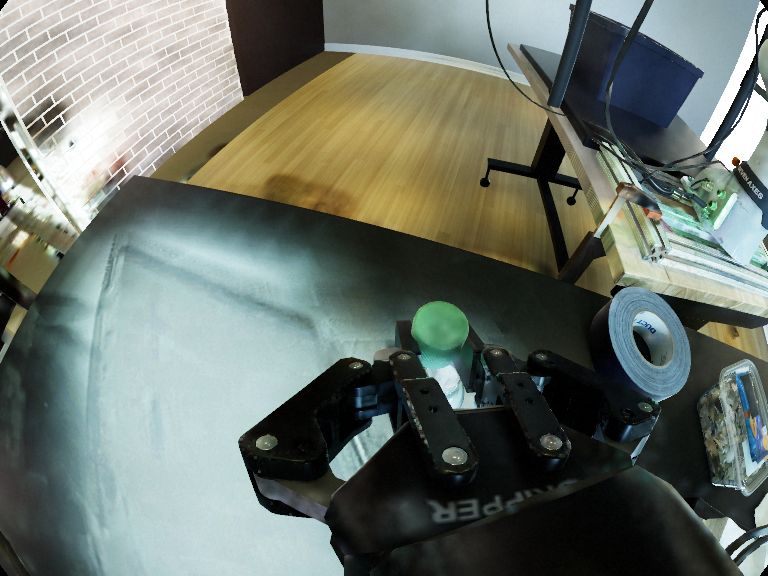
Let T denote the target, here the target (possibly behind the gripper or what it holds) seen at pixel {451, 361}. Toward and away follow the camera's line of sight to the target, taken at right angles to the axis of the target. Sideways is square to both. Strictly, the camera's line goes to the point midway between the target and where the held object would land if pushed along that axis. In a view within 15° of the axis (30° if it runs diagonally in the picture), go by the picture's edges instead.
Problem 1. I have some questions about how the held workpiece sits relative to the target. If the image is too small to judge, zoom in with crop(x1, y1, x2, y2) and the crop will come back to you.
crop(330, 270, 490, 430)
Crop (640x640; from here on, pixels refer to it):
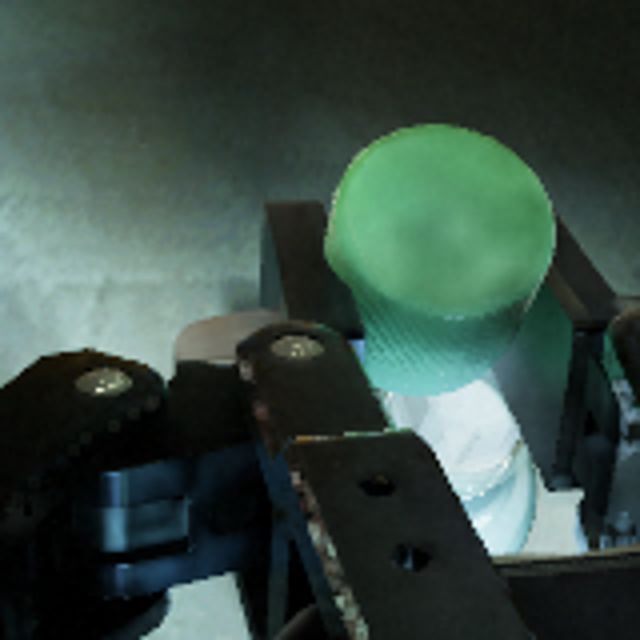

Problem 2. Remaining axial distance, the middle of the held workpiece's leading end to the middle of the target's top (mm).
21.7 mm

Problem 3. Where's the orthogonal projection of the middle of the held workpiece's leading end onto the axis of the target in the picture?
(520, 305)

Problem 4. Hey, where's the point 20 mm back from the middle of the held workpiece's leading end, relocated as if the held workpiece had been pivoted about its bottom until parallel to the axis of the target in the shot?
(443, 234)

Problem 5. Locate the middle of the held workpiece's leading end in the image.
(415, 305)

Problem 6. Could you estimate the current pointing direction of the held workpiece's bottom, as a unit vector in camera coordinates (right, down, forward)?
[-0.03, 0.58, 0.81]

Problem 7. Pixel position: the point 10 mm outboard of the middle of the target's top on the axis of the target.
(501, 340)

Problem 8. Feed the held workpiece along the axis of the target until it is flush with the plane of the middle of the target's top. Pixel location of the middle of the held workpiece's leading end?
(391, 365)

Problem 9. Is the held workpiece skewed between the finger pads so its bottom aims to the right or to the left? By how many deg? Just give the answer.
right, 1°

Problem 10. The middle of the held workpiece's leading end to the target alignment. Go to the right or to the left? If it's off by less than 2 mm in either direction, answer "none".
right

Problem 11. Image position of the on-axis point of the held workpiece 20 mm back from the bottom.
(443, 227)

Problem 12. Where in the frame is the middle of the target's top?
(485, 366)
